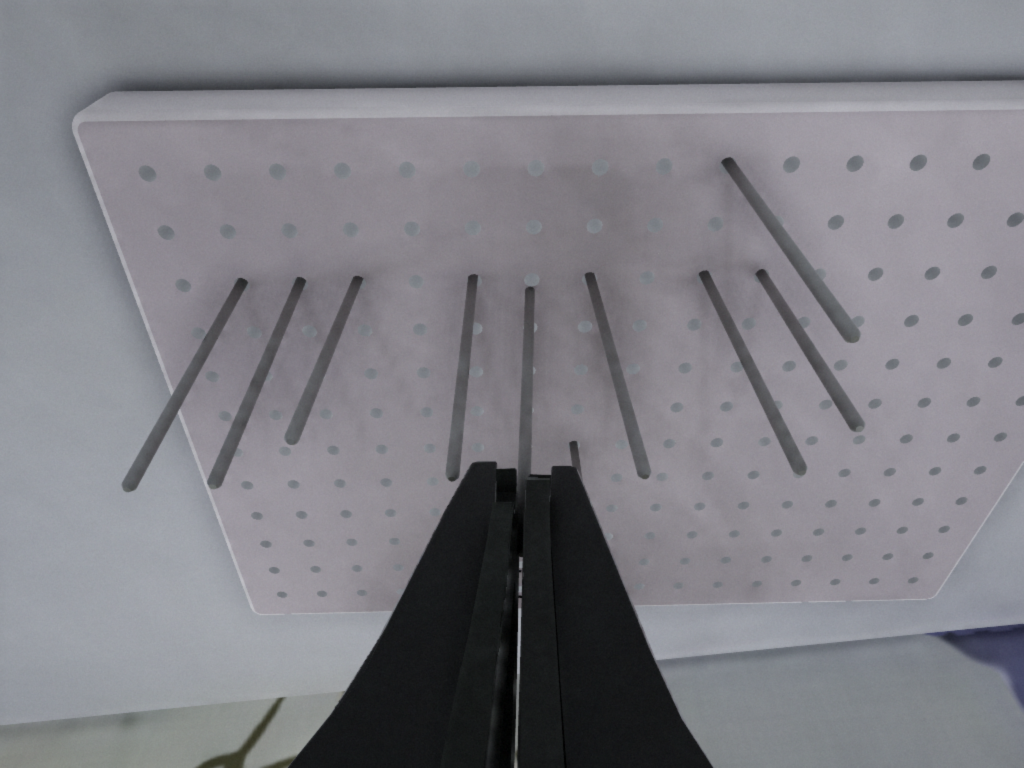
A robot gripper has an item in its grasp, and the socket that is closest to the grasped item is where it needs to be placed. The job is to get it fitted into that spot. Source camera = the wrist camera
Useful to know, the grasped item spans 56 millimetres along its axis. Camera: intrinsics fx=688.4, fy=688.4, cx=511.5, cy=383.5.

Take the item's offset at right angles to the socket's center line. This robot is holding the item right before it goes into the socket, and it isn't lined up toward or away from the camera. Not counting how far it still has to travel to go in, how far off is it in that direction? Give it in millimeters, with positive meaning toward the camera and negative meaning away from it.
-2 mm
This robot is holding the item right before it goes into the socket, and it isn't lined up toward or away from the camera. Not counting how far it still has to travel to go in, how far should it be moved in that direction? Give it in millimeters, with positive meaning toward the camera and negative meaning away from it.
+2 mm
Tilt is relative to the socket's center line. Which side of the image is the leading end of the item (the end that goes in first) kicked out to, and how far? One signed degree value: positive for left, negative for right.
-3°
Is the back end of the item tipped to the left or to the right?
left
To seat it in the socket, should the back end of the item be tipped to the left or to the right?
right
